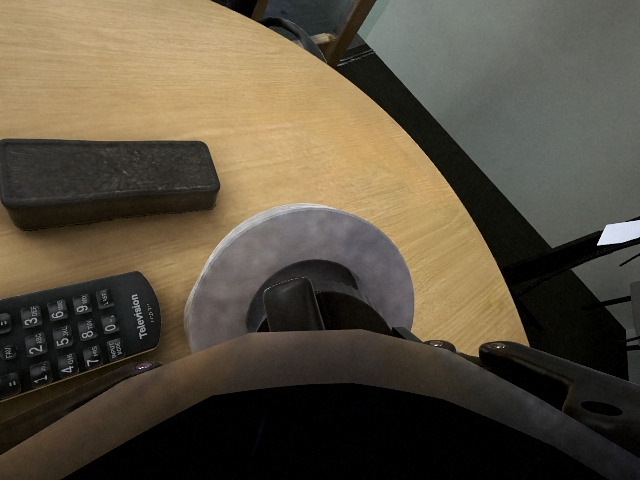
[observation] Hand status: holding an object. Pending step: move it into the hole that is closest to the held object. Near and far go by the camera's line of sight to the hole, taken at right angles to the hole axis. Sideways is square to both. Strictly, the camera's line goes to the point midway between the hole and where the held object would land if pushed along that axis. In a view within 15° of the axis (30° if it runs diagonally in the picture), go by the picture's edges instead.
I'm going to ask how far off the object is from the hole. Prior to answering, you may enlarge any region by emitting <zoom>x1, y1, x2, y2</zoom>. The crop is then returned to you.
<zoom>180, 180, 450, 450</zoom>
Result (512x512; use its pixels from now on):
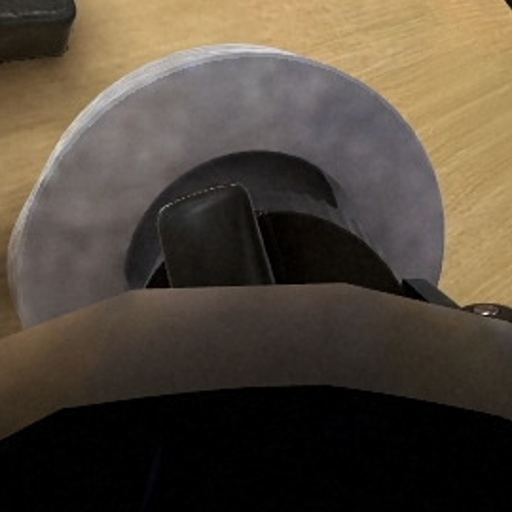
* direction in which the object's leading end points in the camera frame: [0.00, -0.07, 1.00]
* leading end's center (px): (272,315)
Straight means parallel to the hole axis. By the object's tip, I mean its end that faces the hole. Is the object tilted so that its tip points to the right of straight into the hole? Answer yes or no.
yes
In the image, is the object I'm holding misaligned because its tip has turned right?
Yes
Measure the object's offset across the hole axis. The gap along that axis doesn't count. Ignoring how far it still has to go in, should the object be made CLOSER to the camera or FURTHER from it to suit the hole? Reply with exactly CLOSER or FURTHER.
CLOSER
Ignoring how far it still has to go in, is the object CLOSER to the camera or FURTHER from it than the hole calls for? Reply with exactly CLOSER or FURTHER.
FURTHER
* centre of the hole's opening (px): (250,270)
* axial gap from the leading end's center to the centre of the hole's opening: 10 mm
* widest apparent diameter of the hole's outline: 250 px
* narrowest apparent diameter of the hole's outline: 220 px
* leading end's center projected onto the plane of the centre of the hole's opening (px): (263,297)
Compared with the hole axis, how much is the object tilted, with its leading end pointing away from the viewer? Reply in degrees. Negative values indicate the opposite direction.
13.1
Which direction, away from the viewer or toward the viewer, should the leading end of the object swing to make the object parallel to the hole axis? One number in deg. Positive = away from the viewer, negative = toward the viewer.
-13.1
